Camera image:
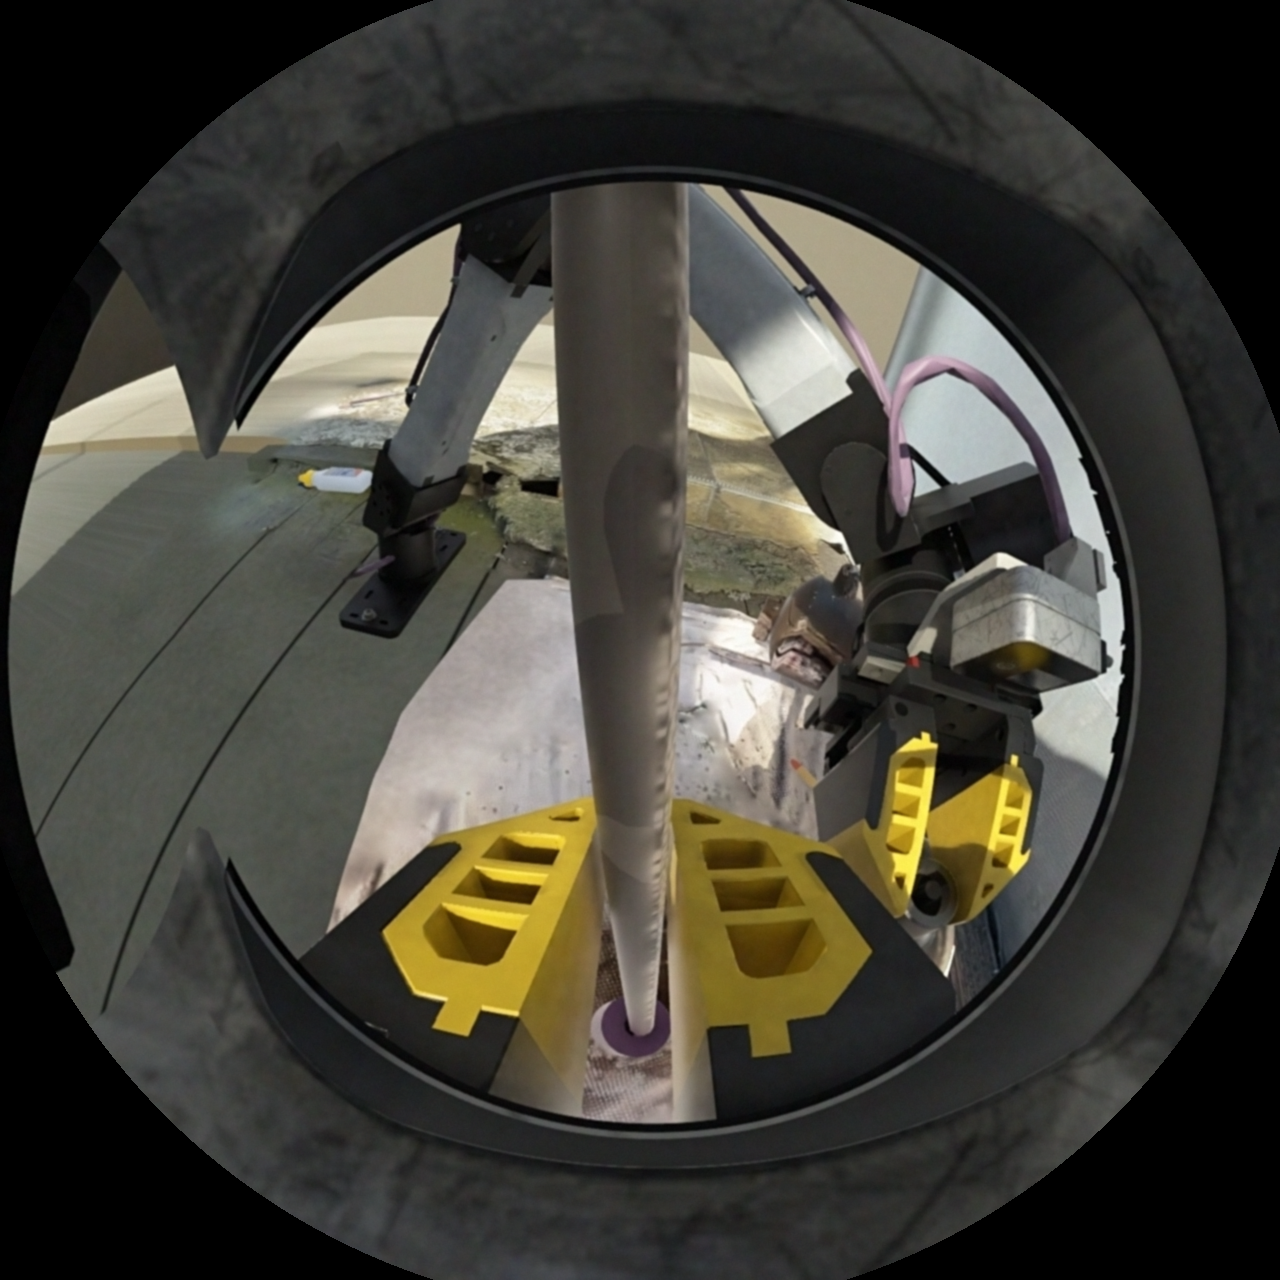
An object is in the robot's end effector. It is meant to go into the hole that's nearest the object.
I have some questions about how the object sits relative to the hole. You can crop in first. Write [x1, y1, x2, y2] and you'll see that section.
[600, 980, 700, 1080]
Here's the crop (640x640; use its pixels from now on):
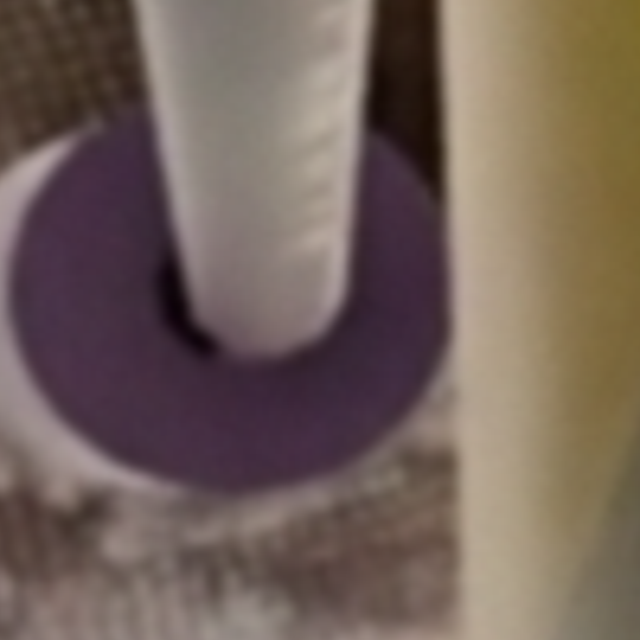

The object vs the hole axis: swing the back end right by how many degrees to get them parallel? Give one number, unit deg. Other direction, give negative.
12

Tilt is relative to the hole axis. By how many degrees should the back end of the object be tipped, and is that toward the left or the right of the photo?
12°, toward the right.

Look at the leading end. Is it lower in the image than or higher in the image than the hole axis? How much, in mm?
lower, 0.1 mm

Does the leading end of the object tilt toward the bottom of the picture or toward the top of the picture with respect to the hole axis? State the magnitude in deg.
down, 7°

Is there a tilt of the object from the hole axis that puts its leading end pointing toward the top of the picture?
no

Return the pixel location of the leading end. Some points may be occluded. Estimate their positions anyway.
(263, 291)

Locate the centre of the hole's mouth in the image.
(236, 290)

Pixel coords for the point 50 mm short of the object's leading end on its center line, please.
(265, 175)

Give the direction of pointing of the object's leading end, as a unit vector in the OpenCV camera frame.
[0.00, 0.84, 0.54]

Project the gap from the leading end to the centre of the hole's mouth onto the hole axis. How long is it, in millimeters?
Hard to tell when looking along the axis: roughly 0 to 23 mm. A side view would help.

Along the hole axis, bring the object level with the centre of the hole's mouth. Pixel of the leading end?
(259, 291)
